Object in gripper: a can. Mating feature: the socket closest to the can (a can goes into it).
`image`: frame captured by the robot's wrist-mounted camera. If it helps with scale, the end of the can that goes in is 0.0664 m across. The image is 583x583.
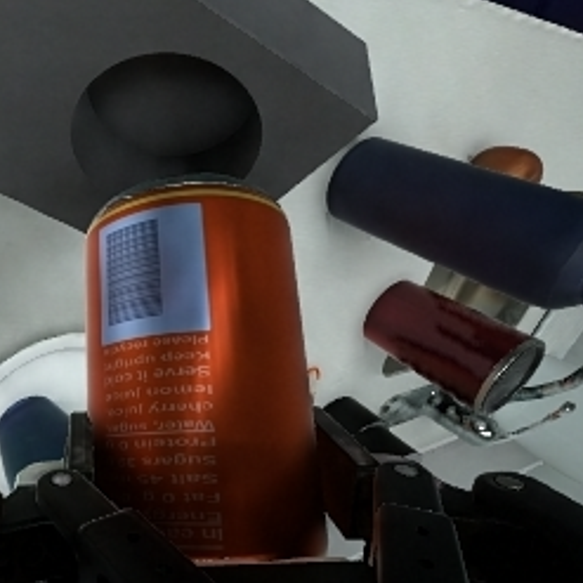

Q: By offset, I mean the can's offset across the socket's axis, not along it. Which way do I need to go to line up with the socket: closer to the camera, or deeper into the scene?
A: Closer to the camera.
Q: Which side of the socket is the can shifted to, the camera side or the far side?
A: The far side, 4.2 mm.
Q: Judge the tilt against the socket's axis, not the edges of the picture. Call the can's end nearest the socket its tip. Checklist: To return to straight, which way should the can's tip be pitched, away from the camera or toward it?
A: The tip should be pitched 17° away from the camera.
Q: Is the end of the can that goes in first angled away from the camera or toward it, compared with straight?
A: toward
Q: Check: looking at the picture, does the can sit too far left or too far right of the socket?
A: Too far right
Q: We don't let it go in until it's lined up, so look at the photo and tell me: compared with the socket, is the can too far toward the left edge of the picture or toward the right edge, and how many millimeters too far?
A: Toward the right edge, 9.5 mm
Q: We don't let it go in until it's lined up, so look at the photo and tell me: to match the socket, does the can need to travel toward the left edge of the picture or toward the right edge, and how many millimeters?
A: Toward the left edge, 9.5 mm
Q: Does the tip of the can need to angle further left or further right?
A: Further right
